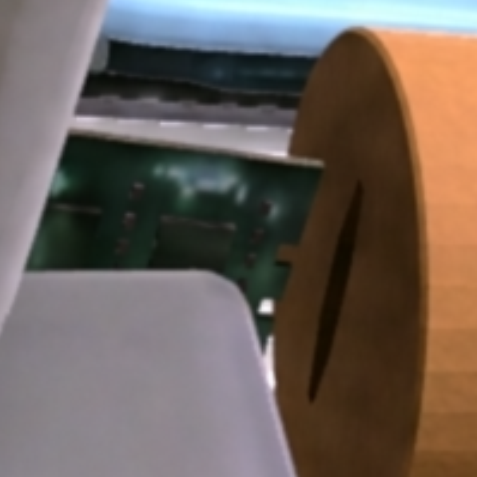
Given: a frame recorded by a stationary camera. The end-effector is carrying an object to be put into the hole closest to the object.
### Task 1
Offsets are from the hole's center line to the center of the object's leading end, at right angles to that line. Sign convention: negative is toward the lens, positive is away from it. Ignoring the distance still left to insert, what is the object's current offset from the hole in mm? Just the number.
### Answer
-3
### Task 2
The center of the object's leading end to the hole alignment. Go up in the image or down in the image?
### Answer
Down
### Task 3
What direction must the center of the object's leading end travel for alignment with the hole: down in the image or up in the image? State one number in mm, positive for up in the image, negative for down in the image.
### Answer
-3
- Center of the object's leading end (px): (290, 267)
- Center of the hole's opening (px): (334, 295)
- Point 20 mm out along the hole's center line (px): (165, 292)
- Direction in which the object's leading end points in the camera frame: [0.95, 0.15, 0.29]
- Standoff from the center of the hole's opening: 6 mm
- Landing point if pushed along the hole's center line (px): (341, 269)
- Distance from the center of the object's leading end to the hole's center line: 4 mm
